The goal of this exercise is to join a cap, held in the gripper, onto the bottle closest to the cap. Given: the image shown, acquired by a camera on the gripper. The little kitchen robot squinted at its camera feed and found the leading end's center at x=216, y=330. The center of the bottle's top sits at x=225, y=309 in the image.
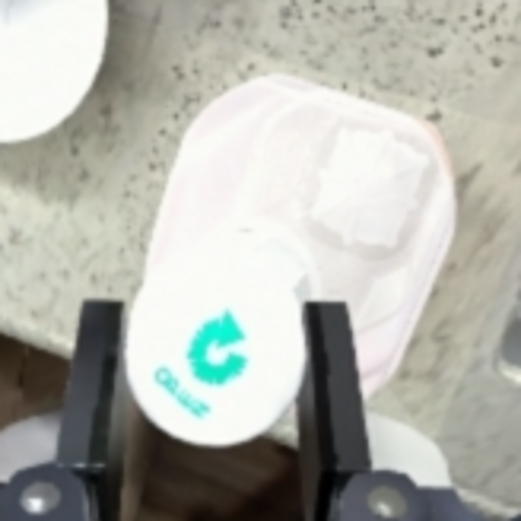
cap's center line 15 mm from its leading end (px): x=217, y=349
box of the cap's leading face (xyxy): [131, 245, 300, 411]
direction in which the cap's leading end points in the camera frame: [-0.01, -0.24, 0.97]
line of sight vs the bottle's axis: 20.3 degrees
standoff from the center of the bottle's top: 6.3 mm
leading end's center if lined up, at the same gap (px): x=217, y=317
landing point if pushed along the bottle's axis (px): x=225, y=322
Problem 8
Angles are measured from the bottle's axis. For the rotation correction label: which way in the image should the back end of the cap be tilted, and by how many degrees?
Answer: Left, 16.6°
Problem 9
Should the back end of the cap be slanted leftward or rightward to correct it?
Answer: It should be slanted leftward.
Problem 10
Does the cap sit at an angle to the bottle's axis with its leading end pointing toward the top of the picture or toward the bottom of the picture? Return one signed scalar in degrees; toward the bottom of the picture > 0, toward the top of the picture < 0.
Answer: 2.2
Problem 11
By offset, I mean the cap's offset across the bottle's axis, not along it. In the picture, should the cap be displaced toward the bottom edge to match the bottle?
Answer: No
